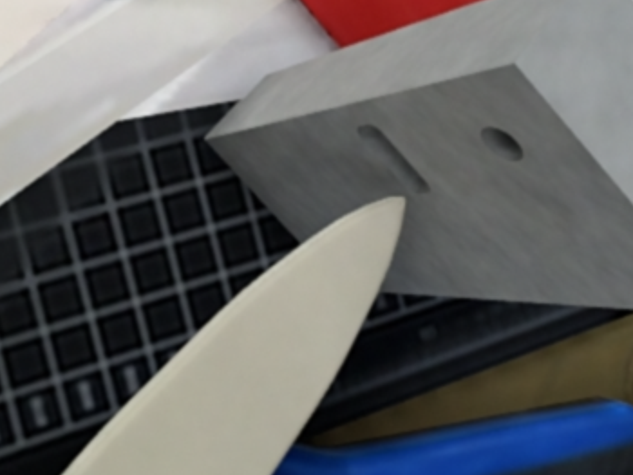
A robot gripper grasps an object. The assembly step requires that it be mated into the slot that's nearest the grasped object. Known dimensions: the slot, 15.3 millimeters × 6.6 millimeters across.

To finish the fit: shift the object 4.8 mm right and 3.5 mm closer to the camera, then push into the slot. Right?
Not yet. That move goes the wrong way. Move the object 4.8 mm left and 3.5 mm closer to the camera. Then slide it straight in.

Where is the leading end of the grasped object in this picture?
(400, 197)

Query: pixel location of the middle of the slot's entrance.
(393, 159)

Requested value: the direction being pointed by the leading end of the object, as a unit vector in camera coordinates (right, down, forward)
[0.65, -0.69, 0.31]

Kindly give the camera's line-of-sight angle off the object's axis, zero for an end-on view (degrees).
65°

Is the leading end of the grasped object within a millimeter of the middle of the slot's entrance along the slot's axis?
No

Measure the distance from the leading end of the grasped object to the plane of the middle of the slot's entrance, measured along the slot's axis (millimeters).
2.9 mm

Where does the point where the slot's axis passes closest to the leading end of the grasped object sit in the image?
(382, 172)

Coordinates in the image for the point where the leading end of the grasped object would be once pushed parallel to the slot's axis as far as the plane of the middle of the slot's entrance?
(410, 185)

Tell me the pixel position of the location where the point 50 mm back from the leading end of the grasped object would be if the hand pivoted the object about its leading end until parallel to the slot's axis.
(202, 431)
